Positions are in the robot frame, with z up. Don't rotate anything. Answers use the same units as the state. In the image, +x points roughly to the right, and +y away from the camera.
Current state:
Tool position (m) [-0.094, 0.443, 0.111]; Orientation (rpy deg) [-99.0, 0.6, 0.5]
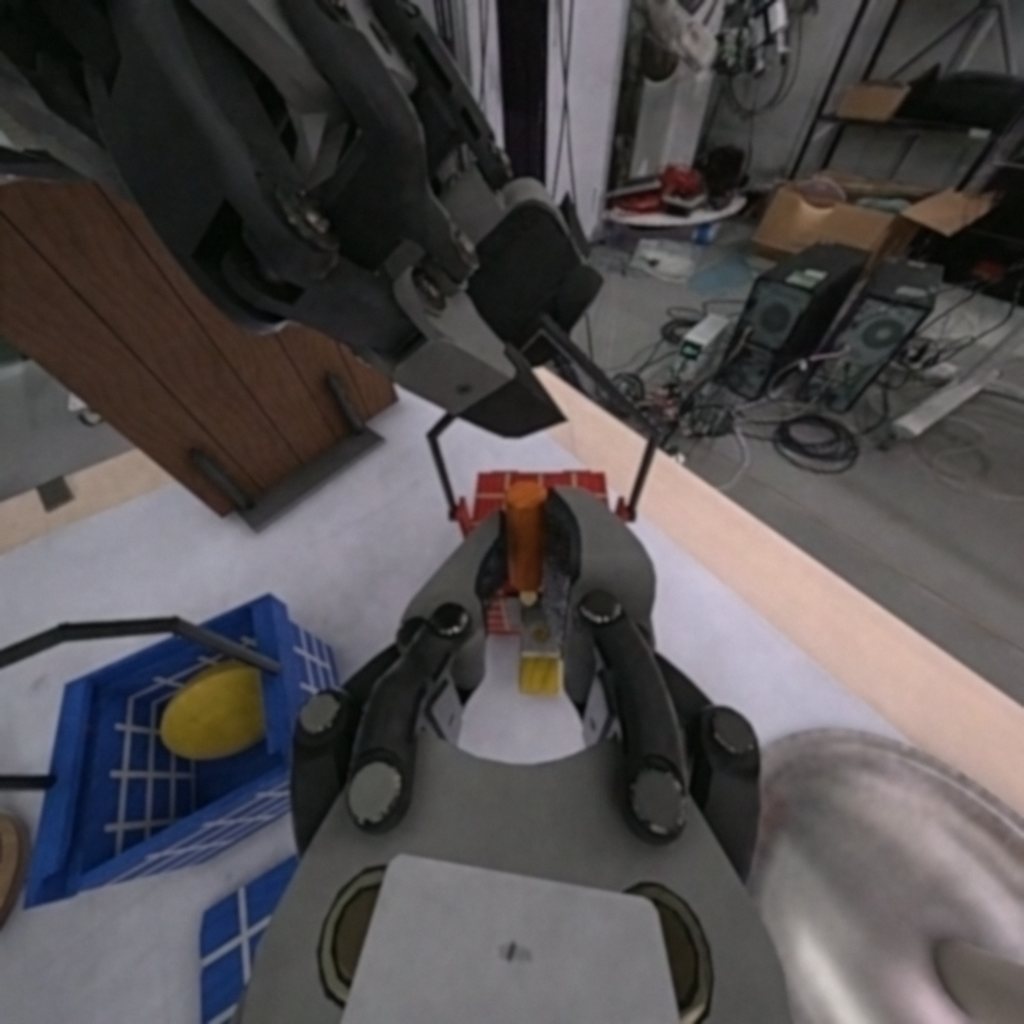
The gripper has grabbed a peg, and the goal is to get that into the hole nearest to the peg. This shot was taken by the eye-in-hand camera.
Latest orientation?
[-99.0, 0.6, 0.5]

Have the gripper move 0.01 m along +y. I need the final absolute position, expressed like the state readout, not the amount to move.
[-0.094, 0.453, 0.111]

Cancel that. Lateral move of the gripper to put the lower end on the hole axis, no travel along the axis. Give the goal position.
[-0.089, 0.437, 0.111]
